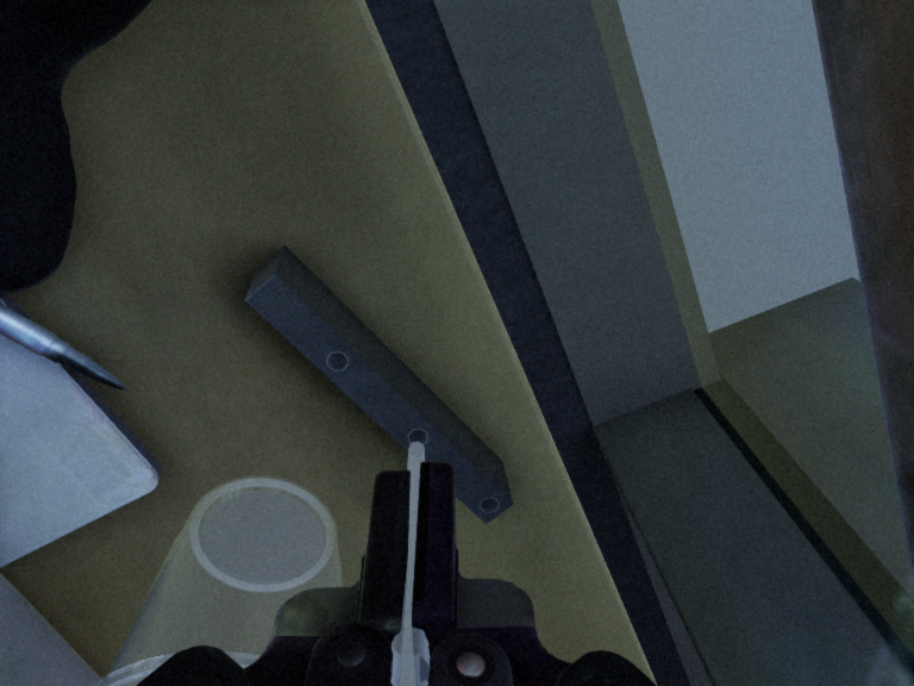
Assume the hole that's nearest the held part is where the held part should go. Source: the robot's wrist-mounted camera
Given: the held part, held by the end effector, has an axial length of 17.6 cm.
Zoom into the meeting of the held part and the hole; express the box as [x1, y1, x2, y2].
[380, 400, 510, 530]
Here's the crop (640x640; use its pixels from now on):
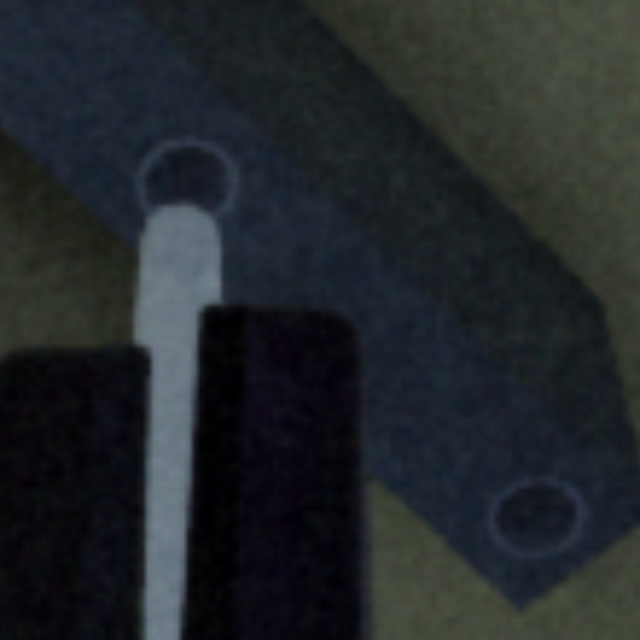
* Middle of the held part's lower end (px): (181, 242)
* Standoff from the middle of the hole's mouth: 2.3 mm
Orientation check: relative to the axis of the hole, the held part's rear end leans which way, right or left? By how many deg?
Left, 1°
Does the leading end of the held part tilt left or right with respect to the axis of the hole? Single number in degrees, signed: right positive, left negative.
1
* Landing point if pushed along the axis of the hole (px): (179, 225)
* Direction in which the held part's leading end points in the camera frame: [-0.05, -0.04, 1.00]
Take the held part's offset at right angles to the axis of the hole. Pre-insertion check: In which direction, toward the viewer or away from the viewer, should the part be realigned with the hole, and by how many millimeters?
Toward the viewer, 3.7 mm
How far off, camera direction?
3.7 mm too far from the camera.
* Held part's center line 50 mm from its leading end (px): (176, 388)
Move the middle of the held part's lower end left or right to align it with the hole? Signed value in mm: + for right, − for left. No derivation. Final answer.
0.8
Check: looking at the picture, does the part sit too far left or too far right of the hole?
Too far left
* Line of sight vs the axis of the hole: 33°
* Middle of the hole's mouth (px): (187, 183)
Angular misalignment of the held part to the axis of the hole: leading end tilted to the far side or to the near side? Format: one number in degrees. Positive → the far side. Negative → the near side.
23
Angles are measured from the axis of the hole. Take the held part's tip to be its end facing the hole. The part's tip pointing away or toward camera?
away
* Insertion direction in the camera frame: [-0.09, -0.43, 0.90]
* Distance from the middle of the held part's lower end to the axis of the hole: 3.8 mm
